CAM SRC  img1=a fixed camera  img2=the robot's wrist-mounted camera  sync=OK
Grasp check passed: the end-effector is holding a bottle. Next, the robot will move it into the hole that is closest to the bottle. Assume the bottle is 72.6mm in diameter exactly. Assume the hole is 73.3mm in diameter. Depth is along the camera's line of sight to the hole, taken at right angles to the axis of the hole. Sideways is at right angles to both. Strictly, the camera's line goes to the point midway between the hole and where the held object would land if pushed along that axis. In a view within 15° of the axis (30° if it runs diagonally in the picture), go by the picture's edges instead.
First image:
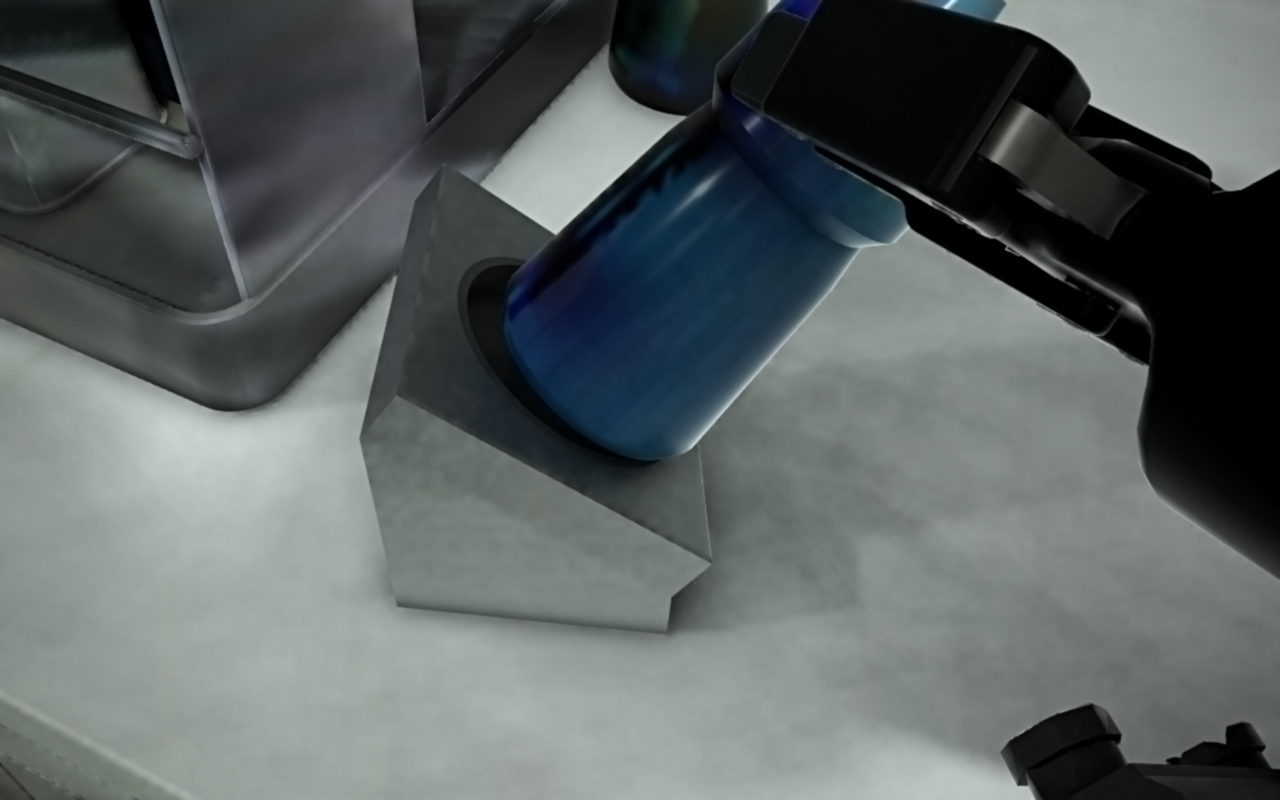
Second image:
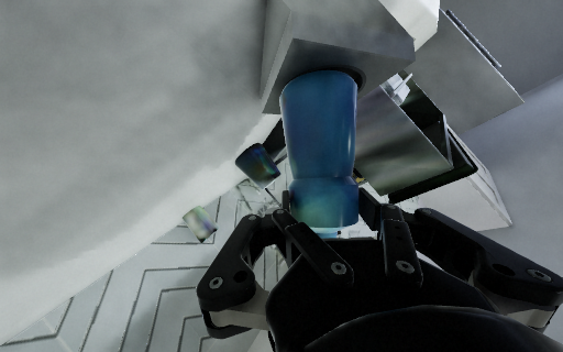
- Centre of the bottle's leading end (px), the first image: [595, 369]
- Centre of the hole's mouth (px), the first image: [572, 358]
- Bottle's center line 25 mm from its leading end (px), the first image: [649, 314]
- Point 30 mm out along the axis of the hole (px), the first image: [635, 291]
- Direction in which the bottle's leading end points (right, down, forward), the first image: [-0.63, 0.61, 0.47]
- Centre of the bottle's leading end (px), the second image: [316, 92]
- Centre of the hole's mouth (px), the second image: [321, 91]
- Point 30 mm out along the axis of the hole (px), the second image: [323, 121]
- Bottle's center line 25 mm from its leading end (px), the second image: [318, 117]
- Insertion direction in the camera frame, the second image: [-0.06, -1.00, 0.04]
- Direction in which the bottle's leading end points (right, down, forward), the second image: [-0.05, -1.00, 0.03]
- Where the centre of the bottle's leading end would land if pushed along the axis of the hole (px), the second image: [316, 90]
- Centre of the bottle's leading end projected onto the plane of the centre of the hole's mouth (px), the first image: [591, 373]

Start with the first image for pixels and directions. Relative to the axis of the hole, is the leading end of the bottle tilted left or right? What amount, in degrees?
0°

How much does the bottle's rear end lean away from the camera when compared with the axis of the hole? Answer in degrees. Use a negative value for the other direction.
1

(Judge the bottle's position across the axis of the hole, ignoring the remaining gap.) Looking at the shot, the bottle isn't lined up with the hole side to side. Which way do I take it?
Left
